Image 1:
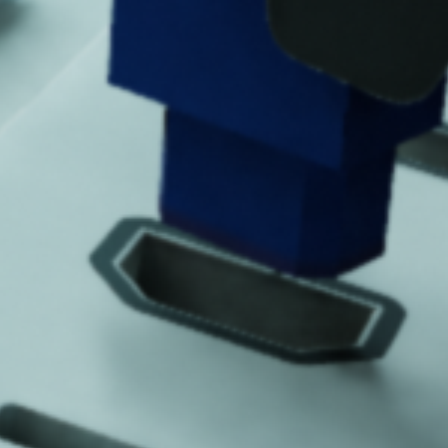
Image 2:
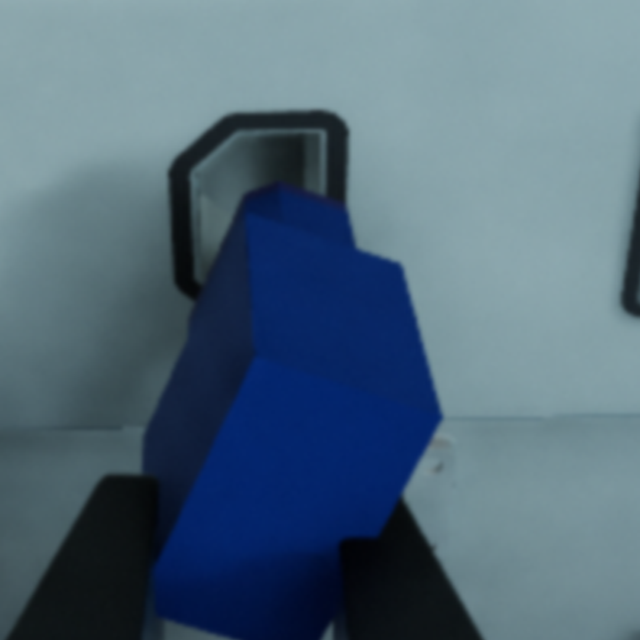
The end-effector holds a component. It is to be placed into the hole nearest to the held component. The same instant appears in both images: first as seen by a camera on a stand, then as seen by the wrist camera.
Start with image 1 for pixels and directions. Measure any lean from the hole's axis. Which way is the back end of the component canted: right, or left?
It's canted left.
